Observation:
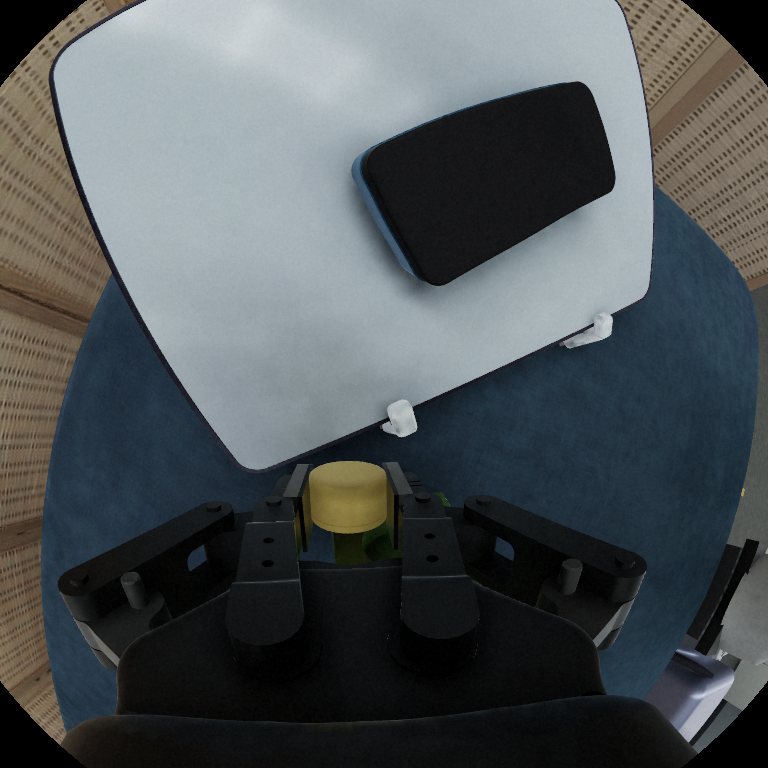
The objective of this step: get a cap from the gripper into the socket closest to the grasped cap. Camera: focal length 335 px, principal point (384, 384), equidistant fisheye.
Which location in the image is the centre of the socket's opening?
(403, 540)
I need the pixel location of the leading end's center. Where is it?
(349, 514)
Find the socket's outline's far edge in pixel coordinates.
(400, 514)
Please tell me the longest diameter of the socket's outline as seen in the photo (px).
82 px
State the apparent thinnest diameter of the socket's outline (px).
57 px
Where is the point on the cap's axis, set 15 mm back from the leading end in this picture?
(347, 481)
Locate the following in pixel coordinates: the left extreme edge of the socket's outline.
(362, 540)
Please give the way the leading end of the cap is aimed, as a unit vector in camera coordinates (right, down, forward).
[0.00, 0.99, 0.10]
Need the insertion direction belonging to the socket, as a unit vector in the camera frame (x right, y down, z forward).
[-0.02, 0.94, 0.33]
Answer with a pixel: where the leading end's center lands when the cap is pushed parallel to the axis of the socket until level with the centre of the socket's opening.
(350, 532)
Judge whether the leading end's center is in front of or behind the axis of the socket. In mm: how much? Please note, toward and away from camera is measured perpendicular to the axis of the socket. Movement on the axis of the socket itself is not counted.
behind, 5 mm
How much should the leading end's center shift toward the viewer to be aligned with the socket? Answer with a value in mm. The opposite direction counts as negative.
5
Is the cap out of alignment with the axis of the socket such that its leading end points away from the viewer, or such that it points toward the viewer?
toward
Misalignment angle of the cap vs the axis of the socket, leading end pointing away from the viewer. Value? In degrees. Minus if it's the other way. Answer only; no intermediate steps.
-13.6
